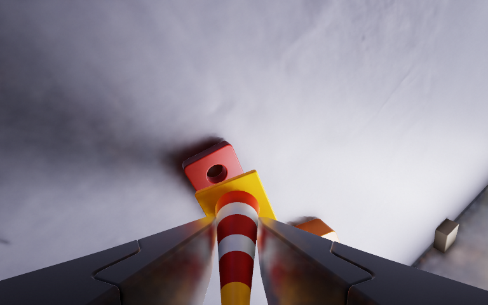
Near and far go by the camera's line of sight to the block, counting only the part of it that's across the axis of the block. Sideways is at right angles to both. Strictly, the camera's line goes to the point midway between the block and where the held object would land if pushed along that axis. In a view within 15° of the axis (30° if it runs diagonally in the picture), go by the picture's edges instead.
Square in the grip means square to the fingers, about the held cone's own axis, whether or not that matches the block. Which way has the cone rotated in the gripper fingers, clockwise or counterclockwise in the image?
Counterclockwise
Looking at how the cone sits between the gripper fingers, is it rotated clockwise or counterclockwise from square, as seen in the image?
Counterclockwise
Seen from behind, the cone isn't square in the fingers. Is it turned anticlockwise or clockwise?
anticlockwise
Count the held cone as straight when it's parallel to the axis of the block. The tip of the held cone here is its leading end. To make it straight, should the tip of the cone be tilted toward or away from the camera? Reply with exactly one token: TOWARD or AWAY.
TOWARD
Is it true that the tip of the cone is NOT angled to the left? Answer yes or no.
yes
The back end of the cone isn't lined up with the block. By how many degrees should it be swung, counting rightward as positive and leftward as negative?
+19°
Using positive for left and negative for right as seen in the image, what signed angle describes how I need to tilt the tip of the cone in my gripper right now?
19°
